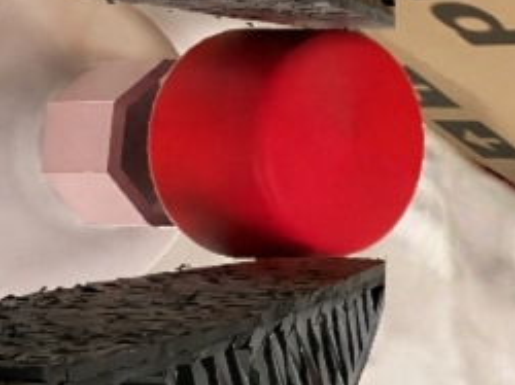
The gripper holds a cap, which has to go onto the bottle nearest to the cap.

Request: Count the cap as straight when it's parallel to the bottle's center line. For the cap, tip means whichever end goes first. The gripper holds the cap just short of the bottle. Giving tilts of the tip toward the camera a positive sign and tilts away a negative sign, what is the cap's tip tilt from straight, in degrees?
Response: +9°
